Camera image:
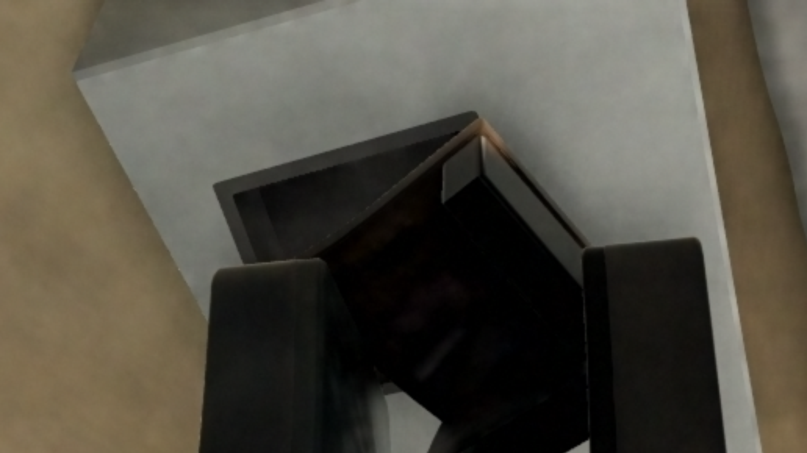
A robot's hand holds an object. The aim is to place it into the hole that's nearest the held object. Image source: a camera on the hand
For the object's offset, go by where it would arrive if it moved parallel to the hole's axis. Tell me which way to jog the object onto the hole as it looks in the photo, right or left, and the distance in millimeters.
Left, 6 millimeters
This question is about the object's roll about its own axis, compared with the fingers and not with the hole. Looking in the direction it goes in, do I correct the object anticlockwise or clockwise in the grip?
clockwise
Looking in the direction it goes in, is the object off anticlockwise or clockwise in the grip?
anticlockwise
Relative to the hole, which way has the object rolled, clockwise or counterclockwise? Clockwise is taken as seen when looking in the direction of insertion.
counterclockwise
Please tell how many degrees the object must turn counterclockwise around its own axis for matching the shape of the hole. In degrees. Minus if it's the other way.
-23
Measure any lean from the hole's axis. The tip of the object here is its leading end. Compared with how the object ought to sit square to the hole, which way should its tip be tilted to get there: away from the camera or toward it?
Toward it
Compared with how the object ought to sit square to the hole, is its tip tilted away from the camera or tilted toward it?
Away from the camera
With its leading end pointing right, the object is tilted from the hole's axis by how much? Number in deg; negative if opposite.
+2
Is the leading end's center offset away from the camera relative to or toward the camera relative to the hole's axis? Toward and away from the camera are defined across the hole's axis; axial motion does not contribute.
toward
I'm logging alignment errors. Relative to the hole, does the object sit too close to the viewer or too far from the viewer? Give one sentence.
It sits too close to the viewer.
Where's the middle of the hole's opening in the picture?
(386, 275)
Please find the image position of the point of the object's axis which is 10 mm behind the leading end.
(476, 383)
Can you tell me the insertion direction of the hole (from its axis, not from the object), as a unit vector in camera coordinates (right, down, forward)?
[0.02, -0.63, 0.77]
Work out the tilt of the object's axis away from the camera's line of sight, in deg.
34°
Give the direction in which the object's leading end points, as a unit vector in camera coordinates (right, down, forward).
[0.05, -0.55, 0.83]
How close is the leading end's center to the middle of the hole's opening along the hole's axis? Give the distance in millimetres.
9 mm
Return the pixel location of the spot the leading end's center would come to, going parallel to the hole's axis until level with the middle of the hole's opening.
(471, 219)
